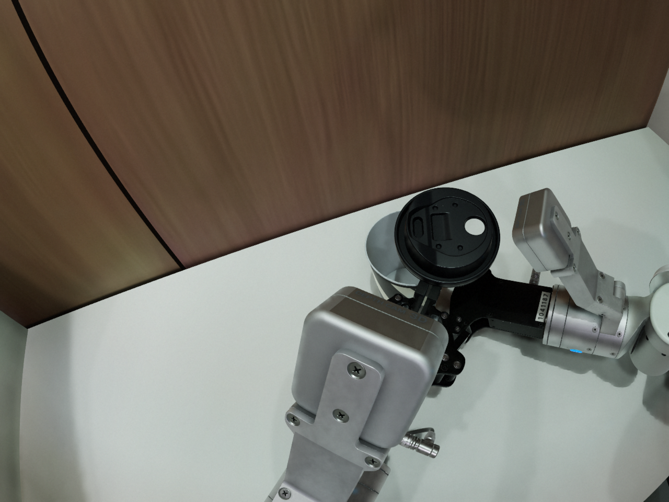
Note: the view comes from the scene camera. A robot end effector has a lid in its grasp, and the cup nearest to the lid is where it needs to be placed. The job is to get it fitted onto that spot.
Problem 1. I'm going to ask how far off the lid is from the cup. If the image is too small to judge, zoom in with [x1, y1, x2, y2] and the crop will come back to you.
[350, 110, 620, 380]
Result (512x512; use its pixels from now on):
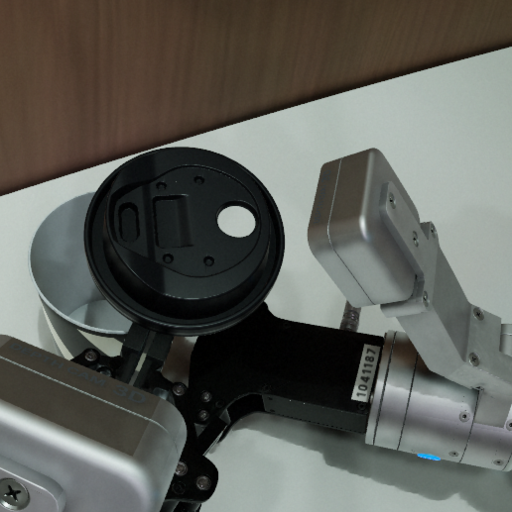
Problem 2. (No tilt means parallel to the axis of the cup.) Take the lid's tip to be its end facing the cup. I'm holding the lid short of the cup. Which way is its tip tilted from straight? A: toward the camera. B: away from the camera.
B
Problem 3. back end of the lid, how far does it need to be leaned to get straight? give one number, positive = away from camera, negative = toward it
+12.7°
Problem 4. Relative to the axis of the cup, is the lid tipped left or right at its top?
Left
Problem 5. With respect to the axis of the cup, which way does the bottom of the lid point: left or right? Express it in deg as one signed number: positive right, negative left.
2.4
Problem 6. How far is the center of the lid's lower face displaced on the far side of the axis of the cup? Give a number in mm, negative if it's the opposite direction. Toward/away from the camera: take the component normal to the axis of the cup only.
-6
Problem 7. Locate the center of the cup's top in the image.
[117, 254]
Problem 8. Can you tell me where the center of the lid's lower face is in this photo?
[184, 240]
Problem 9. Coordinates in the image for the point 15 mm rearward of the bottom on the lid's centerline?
[186, 224]
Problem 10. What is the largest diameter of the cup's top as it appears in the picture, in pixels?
180
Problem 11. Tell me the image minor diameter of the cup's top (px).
143
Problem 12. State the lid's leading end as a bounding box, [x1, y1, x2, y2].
[84, 156, 281, 336]
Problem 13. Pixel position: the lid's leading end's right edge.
[281, 253]
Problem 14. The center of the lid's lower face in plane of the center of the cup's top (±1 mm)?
No
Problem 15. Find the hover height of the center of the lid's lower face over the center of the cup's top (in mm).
26
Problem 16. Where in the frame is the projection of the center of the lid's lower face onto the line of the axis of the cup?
[120, 220]
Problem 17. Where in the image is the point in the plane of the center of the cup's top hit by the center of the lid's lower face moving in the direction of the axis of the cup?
[177, 274]
